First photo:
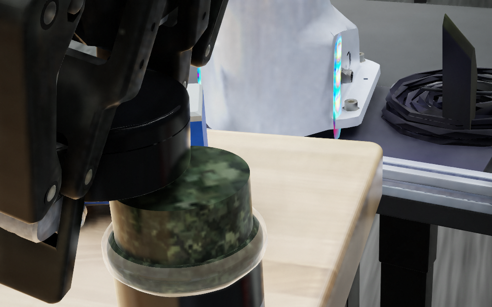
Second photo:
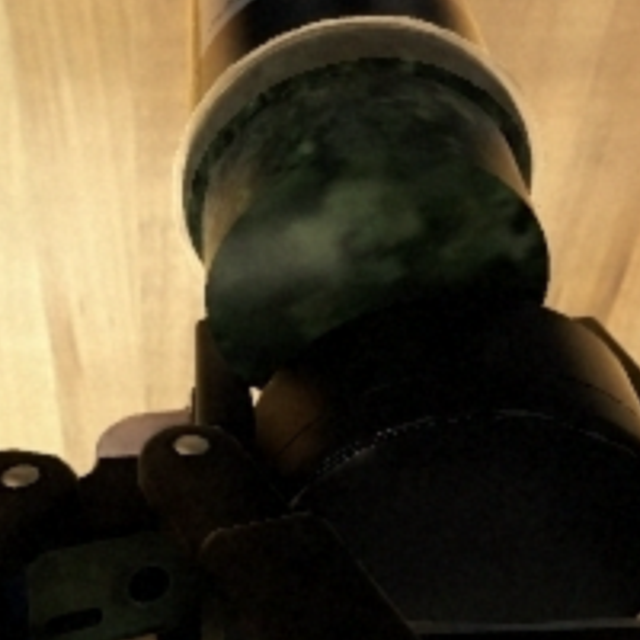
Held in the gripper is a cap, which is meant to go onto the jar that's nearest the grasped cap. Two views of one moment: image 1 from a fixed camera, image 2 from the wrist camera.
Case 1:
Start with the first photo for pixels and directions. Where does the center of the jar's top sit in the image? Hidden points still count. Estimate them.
(178, 175)
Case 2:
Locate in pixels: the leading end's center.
(102, 159)
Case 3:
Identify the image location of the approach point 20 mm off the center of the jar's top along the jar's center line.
(172, 111)
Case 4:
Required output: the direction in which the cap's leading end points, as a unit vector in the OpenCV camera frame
[-0.02, 0.90, 0.44]
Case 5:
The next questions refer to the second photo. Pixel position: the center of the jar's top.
(375, 298)
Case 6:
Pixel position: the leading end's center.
(435, 451)
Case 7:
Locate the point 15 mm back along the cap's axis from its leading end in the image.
(456, 539)
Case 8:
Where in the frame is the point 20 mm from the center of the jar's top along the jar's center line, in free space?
(399, 418)
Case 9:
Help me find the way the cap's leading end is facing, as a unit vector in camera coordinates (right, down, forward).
[-0.01, -0.64, 0.77]
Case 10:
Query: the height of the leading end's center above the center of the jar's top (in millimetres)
8 mm
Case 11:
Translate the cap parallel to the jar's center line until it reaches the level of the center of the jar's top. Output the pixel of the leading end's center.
(425, 407)
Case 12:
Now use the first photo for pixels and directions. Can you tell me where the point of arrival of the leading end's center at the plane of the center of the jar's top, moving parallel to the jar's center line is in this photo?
(105, 183)
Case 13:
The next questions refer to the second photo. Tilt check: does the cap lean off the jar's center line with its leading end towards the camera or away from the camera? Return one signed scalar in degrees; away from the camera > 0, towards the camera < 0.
4
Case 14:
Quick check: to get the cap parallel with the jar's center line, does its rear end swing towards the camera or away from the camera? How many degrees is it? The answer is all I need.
Away, 4°
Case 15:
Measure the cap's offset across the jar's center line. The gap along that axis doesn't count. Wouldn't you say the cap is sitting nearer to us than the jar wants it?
No
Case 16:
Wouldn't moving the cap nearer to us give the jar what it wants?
Yes
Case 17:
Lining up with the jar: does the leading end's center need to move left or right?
Left
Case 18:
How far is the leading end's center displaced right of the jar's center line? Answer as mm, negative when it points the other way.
3
